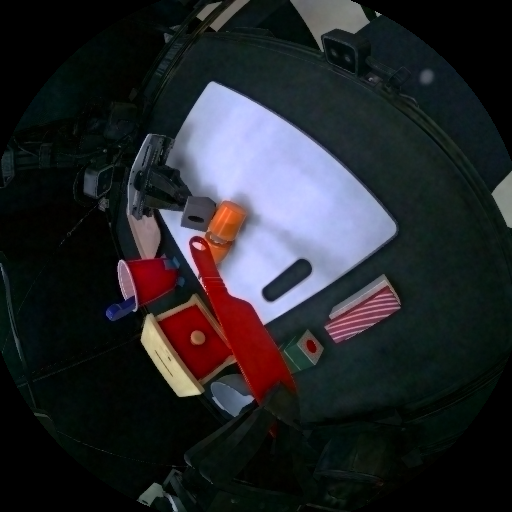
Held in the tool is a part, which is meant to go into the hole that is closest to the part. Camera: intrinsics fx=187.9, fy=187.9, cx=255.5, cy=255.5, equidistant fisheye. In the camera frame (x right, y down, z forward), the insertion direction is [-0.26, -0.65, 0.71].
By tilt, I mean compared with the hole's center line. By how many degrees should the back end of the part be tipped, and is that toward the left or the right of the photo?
14°, toward the left.
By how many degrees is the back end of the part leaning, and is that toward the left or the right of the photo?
14°, toward the right.
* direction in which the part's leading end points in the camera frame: [-0.48, -0.67, 0.57]
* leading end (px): x=195, y=237
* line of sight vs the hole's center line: 30°
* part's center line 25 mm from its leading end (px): x=201, y=252
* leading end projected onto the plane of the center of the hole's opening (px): x=195, y=217
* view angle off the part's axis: 41°
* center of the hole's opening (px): x=196, y=219
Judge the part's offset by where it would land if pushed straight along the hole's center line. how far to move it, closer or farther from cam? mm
farther, 3.4 mm
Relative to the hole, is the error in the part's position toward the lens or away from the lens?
Toward the lens
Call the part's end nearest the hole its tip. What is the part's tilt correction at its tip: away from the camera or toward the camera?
The tip needs 3° away from the camera.
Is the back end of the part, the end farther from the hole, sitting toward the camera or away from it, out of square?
Away from it
